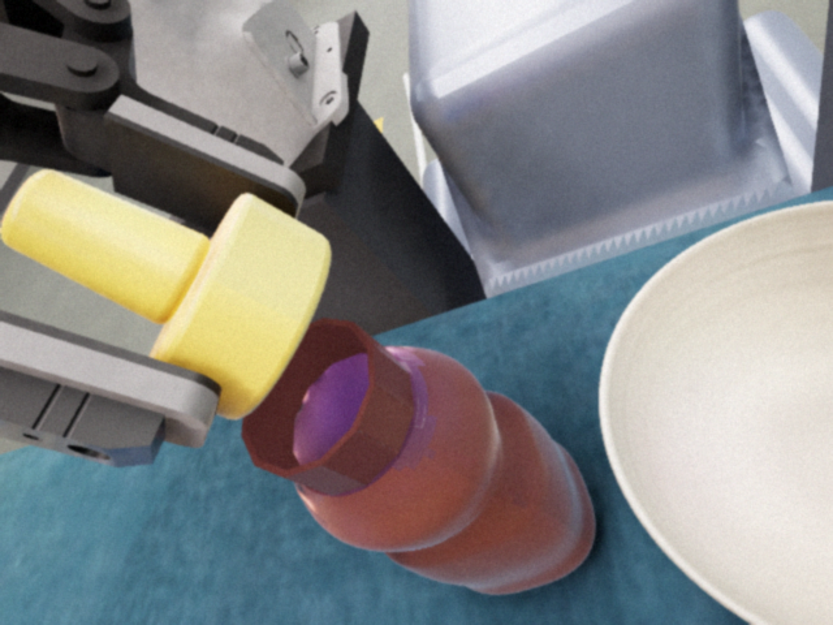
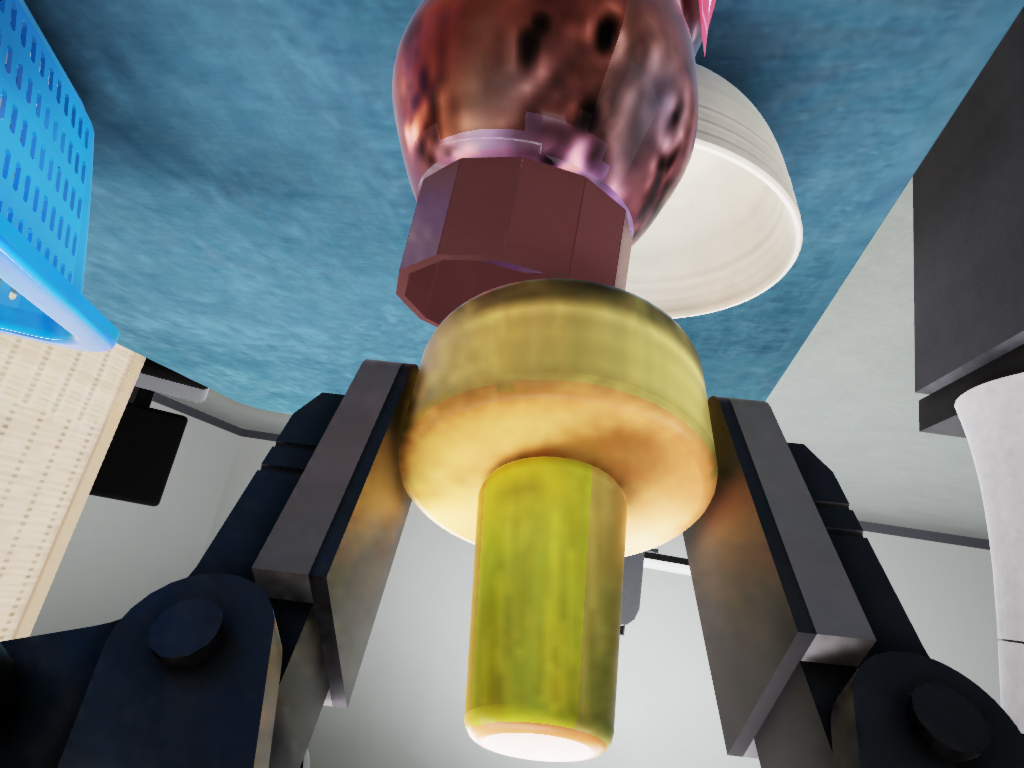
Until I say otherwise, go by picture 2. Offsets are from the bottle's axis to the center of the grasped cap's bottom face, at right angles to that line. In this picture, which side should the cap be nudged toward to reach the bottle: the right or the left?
It should be nudged toward the left.
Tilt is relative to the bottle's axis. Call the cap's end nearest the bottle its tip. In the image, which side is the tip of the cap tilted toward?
Left
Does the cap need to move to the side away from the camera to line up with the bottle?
Yes
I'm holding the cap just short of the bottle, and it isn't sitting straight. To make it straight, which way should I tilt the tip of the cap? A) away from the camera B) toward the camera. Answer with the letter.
B
